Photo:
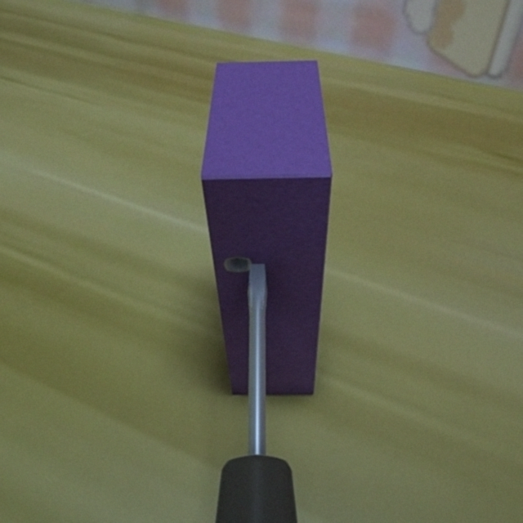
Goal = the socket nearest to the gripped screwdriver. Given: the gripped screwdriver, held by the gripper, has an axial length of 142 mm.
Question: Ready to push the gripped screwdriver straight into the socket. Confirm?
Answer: Not yet. Swing the gripped screwdriver's back end 6° towards the camera, pivoting on its leading end. Move the gripped screwdriver 4.7 mm left and 2.8 mm away from the camera. Then guide it straight in.

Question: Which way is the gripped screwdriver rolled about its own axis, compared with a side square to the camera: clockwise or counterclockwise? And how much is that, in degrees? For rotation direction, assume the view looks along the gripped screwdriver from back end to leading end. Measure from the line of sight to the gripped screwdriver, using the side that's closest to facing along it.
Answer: Counterclockwise, 3°
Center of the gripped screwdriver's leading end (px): (257, 264)
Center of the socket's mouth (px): (238, 264)
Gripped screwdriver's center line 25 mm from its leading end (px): (257, 361)
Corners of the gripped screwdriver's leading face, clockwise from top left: (249, 263), (265, 263), (265, 265), (250, 266)
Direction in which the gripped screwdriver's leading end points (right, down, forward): [0.00, -0.80, 0.60]
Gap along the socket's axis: 2.3 mm
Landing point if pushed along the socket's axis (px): (257, 257)
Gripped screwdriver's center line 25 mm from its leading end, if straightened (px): (255, 354)
